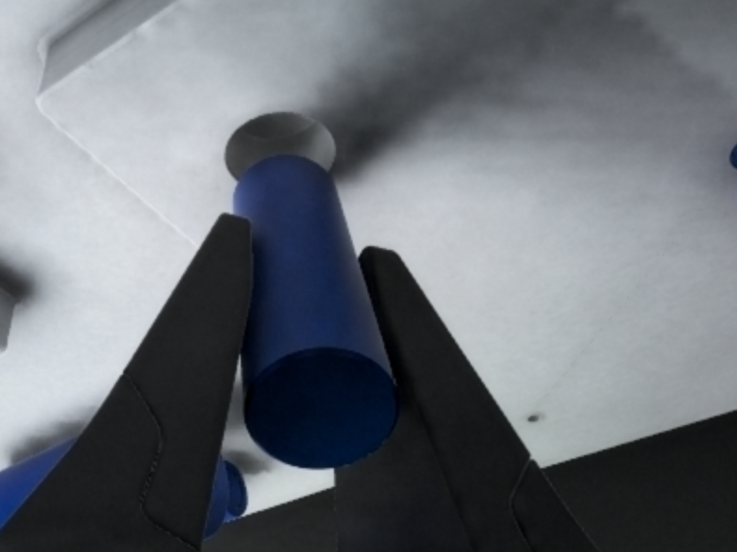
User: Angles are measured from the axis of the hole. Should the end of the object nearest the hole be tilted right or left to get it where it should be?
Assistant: right
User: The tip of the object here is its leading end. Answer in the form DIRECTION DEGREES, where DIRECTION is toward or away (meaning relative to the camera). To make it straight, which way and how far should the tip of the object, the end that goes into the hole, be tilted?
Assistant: toward 18
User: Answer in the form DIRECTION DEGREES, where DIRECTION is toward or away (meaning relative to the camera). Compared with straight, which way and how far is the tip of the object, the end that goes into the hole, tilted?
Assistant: away 18
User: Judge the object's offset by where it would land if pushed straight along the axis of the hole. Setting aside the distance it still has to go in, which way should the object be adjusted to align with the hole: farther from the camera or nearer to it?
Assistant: Nearer
